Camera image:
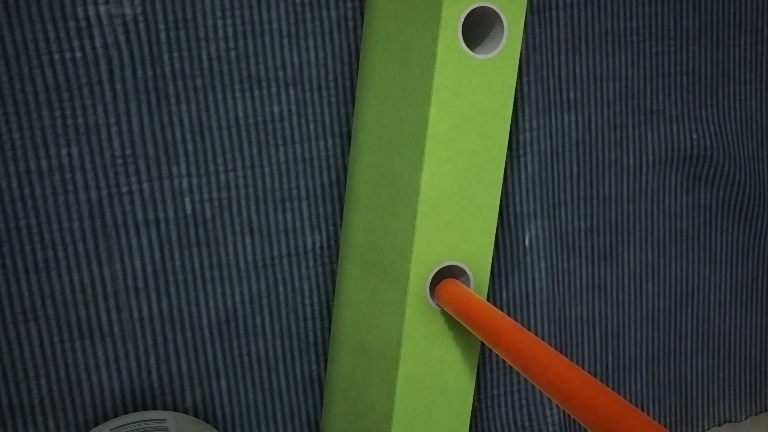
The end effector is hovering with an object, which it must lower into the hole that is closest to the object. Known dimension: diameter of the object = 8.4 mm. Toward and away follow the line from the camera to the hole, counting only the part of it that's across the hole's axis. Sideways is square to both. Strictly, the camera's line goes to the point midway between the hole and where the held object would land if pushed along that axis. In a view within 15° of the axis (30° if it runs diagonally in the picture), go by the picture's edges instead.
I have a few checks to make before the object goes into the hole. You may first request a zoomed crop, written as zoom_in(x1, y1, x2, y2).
zoom_in(410, 240, 510, 340)
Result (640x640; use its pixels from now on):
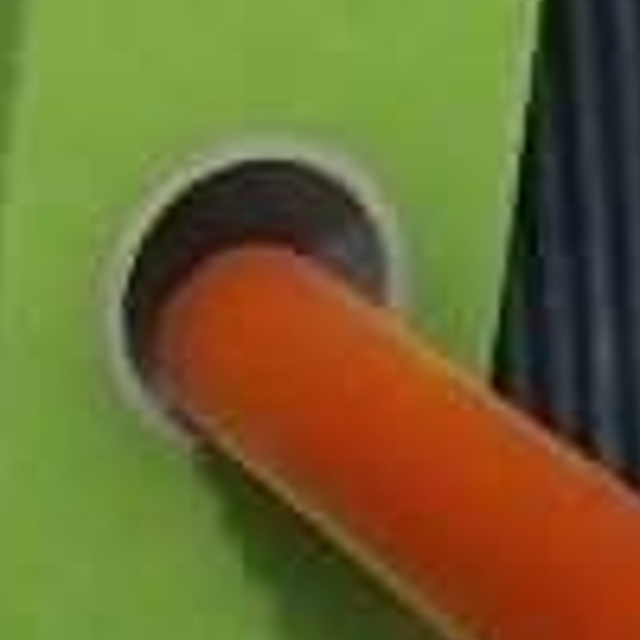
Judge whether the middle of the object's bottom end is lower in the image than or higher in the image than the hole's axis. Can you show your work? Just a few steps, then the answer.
Leading end at (247, 337), hole at (256, 299)
Gap along the axis ≈ 1.1 mm
Pushed straight in, it lands at (236, 330)
Its miss has a component of 37.1 px toward the bottom of the picture
Scale that way ≈ 23.28 px/mm
Offset = 37.1 / 23.28 = 1.6 mm
Answer: Lower
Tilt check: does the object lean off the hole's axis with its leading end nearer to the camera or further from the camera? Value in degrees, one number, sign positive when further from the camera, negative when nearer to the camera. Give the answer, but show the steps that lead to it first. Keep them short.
Leading end at (247, 337)
30 mm back along its center line: (535, 560)
If it were straight, that would be at (593, 552)
The difference has a component of 44.1 px nearer to the camera
At about 22.51 px/mm, that's 44.1 / 22.51 = 2.0 mm
Its back end leans asin(2.0 / 30) = 4° that way, so its leading end points further from the camera
Answer: 4
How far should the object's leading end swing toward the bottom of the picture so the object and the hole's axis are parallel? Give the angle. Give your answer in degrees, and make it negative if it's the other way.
3
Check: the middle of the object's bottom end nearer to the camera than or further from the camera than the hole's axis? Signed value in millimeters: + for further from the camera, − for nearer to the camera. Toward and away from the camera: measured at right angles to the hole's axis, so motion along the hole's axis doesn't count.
-0.1
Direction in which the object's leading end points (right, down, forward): [-0.28, -0.19, 0.94]
